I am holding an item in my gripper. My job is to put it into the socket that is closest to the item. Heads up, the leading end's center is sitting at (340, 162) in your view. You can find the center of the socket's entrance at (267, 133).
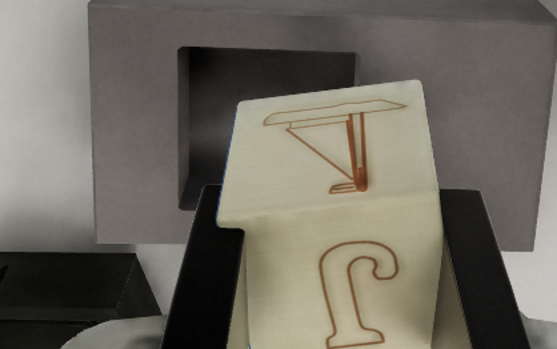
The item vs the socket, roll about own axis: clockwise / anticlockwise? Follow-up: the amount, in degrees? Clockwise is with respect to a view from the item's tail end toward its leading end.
Anticlockwise, 11°

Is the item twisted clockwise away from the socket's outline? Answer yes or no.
No

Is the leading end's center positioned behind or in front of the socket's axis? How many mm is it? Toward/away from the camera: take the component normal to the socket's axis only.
In front, 0.8 mm

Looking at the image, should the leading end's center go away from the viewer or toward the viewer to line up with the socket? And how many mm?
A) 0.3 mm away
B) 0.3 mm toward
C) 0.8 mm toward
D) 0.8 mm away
D

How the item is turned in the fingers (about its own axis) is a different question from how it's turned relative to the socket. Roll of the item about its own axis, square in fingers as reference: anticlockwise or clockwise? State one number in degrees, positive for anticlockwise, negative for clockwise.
10

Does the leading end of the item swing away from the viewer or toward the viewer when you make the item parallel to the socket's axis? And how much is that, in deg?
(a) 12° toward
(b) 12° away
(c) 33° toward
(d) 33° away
b

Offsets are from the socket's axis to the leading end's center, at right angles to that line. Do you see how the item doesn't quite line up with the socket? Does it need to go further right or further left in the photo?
It needs to go further left.

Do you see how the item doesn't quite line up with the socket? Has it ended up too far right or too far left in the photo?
It's ended up too far right.

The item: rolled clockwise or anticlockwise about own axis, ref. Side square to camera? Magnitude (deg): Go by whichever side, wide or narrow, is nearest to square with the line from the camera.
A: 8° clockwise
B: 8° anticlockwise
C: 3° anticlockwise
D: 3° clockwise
B

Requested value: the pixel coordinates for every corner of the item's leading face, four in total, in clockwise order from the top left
(236, 99), (420, 76), (437, 219), (268, 240)

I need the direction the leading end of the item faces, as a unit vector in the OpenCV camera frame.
[-0.03, -0.47, 0.88]

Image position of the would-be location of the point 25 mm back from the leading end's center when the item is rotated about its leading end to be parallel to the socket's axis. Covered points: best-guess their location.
(346, 235)

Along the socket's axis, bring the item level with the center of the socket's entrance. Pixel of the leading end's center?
(338, 130)

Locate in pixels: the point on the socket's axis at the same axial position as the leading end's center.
(263, 165)
